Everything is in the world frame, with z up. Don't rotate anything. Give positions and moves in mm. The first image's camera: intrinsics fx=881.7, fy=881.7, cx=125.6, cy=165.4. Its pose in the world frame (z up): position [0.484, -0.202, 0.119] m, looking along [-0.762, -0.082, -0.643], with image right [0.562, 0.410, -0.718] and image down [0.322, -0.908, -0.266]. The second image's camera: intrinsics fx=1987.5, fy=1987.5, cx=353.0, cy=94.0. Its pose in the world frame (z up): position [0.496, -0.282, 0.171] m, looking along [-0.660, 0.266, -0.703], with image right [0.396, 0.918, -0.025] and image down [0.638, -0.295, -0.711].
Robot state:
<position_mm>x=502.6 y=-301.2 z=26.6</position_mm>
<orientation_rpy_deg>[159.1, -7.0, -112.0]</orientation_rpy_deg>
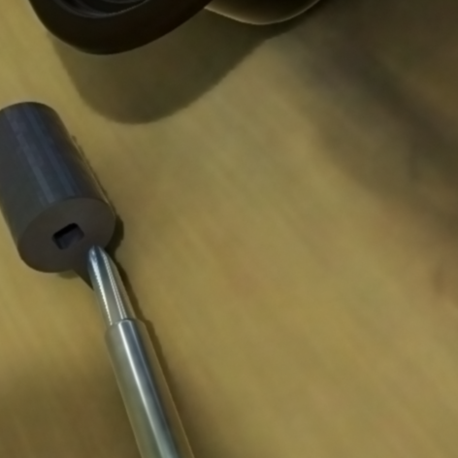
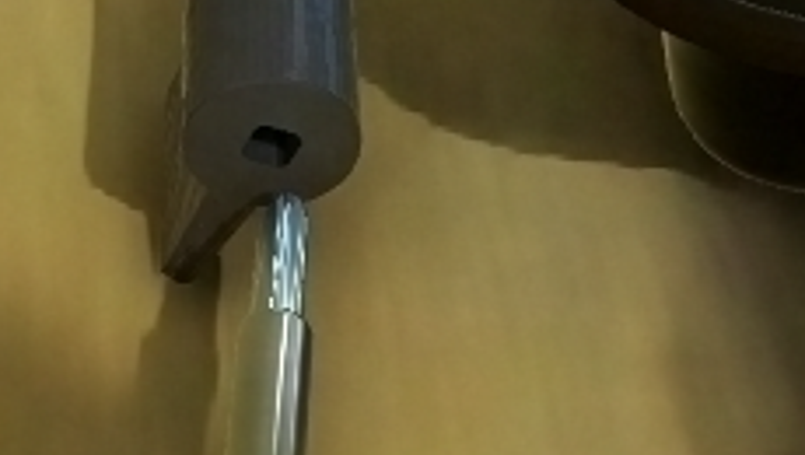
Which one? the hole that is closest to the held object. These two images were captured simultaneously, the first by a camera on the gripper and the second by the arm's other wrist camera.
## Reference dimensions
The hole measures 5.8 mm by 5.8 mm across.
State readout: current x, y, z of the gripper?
x=502.6 y=-301.2 z=26.6
